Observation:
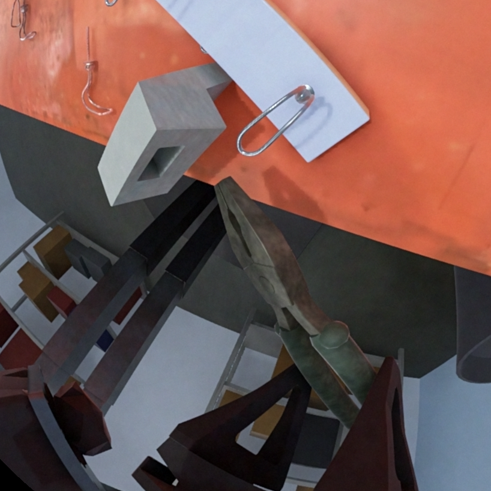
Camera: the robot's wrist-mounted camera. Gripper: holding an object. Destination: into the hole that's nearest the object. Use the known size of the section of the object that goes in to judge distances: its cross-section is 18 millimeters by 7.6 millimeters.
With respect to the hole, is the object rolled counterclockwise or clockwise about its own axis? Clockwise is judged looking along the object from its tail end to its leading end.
counterclockwise

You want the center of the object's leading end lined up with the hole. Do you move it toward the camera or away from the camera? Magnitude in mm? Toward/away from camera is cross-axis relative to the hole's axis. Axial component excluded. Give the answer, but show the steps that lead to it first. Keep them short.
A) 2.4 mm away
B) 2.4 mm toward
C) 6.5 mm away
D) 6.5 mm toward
Leading end at (221, 180), hole at (159, 164)
Gap along the axis ≈ 15.2 mm
Pushed straight in, it lands at (205, 148)
Its miss has a component of 6.6 px away from the camera
Scale that way ≈ 1.02 px/mm
Offset = 6.6 / 1.02 = 6.5 mm
Answer: D

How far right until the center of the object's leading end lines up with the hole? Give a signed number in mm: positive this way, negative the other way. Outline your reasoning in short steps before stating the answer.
Leading end at (221, 180), hole at (159, 164)
Gap along the axis ≈ 15.2 mm
Pushed straight in, it lands at (205, 148)
Its miss has a component of 48.0 px right
Scale that way ≈ 2.55 px/mm
Offset = 48.0 / 2.55 = 18.8 mm
Answer: -18.8

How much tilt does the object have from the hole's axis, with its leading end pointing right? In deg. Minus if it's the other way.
-1

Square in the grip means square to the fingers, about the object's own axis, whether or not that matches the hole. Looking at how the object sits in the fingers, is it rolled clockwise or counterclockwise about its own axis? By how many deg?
counterclockwise, 17°

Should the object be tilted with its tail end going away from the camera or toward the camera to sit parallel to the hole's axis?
toward

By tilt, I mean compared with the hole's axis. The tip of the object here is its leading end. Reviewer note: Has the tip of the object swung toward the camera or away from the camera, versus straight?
The tip has swung 10° toward the camera.
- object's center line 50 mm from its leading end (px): (282, 289)
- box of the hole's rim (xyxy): [136, 145, 185, 181]
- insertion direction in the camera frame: [-0.50, -0.86, 0.12]
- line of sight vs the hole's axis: 66°
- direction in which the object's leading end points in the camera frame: [-0.47, -0.88, -0.05]
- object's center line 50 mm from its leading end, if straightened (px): (286, 294)
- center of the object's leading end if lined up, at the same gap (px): (175, 199)
